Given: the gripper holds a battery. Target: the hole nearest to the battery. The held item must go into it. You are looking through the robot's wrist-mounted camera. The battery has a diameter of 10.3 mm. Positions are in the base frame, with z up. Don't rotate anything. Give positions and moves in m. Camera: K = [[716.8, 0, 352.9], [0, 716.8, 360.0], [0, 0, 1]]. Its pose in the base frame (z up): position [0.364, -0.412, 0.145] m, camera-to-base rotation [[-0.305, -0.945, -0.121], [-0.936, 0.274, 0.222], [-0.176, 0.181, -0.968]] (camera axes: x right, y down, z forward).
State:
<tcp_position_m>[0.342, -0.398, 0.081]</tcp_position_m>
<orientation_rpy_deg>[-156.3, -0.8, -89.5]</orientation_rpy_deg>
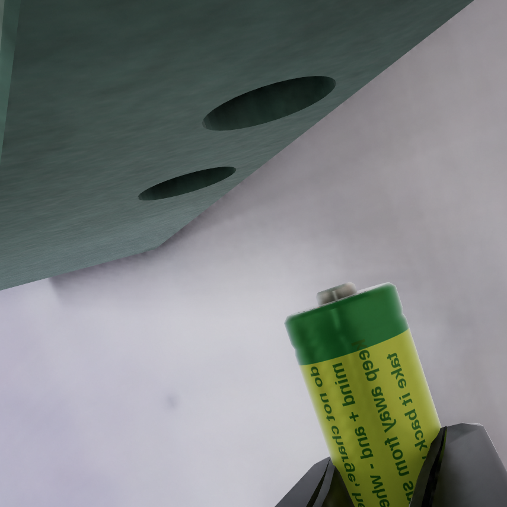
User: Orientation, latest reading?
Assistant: [-156.3, -0.8, -89.5]
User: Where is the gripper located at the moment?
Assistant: [0.342, -0.398, 0.081]
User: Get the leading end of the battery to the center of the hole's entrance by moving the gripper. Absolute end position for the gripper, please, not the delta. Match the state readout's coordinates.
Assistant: [0.360, -0.396, 0.075]
